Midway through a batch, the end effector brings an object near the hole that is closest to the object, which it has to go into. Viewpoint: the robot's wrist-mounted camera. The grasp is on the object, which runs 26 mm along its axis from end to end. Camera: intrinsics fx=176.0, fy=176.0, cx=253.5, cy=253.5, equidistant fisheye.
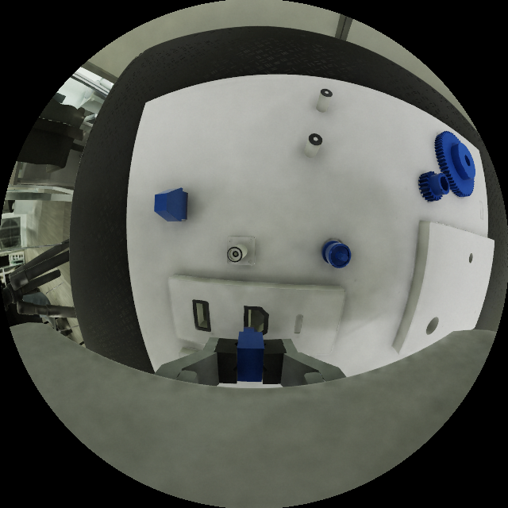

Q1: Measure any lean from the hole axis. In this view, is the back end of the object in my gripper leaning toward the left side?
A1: No

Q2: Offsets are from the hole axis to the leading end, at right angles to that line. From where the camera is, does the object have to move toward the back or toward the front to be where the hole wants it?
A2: front

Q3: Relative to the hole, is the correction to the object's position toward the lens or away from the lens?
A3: Toward the lens

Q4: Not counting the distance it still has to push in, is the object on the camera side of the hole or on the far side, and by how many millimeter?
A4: On the far side, 4.7 mm.

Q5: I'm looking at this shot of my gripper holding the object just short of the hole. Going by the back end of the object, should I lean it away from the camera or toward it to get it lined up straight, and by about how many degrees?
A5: Away from the camera, 7°
